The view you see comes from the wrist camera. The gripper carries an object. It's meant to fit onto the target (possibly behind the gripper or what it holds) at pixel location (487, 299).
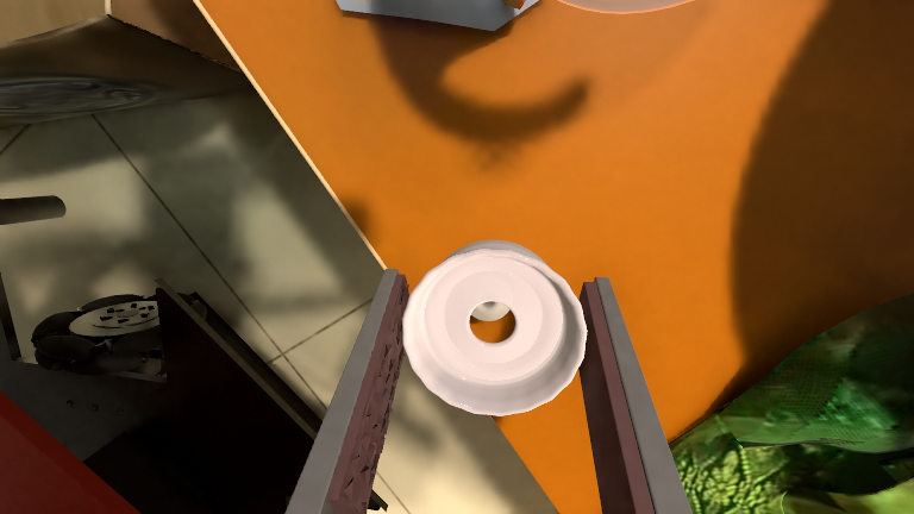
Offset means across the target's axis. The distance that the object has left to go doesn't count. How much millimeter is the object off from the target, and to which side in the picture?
2 mm to the right

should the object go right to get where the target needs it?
no

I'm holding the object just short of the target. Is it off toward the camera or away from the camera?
It's off toward the camera.
